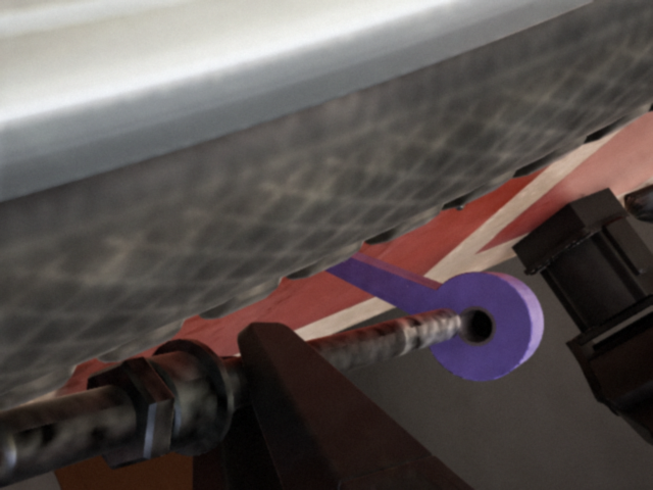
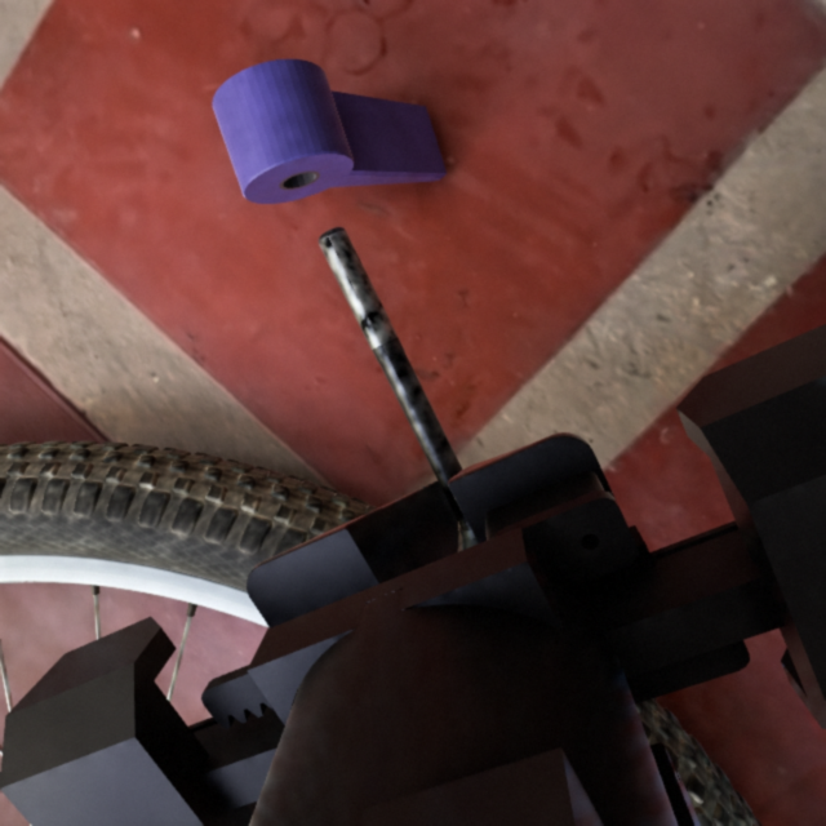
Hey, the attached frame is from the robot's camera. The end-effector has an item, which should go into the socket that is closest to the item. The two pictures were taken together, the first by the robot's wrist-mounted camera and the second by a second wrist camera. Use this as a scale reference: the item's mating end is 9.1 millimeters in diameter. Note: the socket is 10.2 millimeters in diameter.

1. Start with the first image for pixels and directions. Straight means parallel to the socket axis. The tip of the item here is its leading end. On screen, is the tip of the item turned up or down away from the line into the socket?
up
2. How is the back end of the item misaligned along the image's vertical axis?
Tilted down
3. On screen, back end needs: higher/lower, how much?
Higher, 3°
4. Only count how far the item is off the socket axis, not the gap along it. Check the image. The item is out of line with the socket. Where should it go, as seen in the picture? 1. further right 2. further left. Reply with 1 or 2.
1
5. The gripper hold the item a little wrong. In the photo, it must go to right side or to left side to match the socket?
Right side
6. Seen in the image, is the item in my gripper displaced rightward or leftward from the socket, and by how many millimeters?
Leftward, 5 mm
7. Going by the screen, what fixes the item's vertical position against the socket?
Bring it lower
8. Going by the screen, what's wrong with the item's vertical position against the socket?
It's high
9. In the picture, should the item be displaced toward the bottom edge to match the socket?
Yes
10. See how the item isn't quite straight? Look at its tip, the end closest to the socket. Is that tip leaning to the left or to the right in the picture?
Right
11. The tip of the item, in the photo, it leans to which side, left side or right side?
right
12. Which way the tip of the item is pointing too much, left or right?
It points too much to the right.
